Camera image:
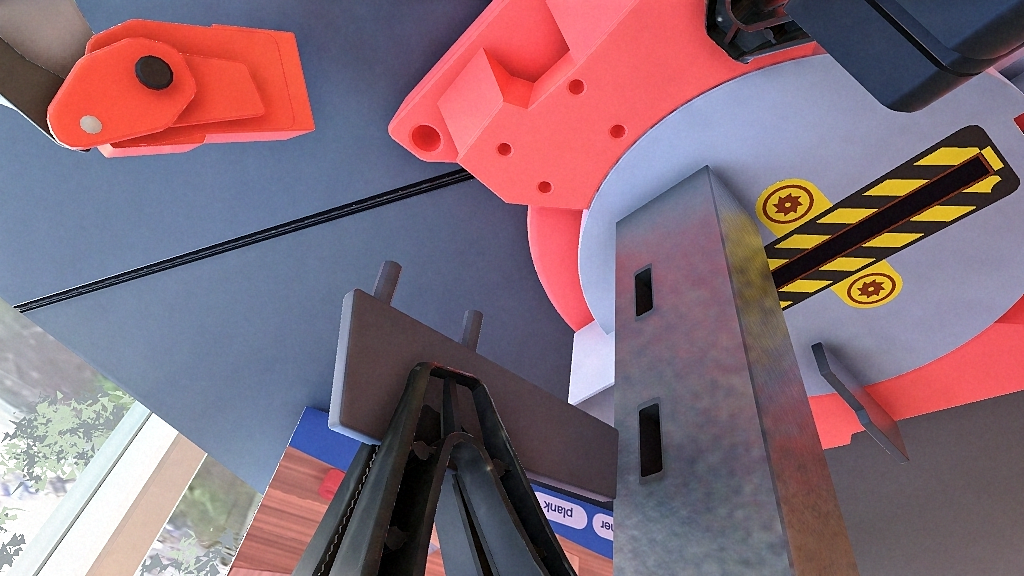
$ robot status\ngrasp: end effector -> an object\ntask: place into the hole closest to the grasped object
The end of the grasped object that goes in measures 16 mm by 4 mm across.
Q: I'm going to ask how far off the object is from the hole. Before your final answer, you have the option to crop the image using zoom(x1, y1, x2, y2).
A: zoom(360, 186, 750, 576)
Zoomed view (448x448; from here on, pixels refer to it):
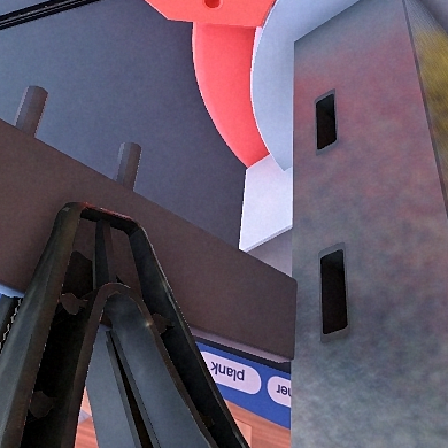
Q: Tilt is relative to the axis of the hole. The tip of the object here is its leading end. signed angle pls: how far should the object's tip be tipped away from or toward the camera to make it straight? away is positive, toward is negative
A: -4°
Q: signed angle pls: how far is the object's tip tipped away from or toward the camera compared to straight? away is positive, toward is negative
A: +4°
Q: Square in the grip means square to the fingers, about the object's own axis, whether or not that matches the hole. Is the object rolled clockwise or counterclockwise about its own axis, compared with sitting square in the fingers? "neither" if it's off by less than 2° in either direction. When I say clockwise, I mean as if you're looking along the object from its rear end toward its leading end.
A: clockwise
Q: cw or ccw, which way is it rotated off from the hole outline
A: cw
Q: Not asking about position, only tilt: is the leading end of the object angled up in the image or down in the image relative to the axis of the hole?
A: up
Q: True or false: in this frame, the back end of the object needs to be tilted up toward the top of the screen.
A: True
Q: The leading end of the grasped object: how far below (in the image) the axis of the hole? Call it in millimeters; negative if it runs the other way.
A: 9.6
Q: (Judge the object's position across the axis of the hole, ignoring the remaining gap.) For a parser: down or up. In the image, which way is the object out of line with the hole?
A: down
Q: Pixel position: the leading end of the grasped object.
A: [289, 321]
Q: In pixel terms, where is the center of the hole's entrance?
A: [333, 290]
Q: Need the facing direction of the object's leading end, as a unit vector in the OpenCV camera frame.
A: [0.74, 0.46, 0.49]
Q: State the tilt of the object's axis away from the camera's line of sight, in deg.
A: 44°
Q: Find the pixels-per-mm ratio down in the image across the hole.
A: 5.2
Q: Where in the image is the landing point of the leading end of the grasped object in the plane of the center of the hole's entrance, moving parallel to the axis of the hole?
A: [309, 335]
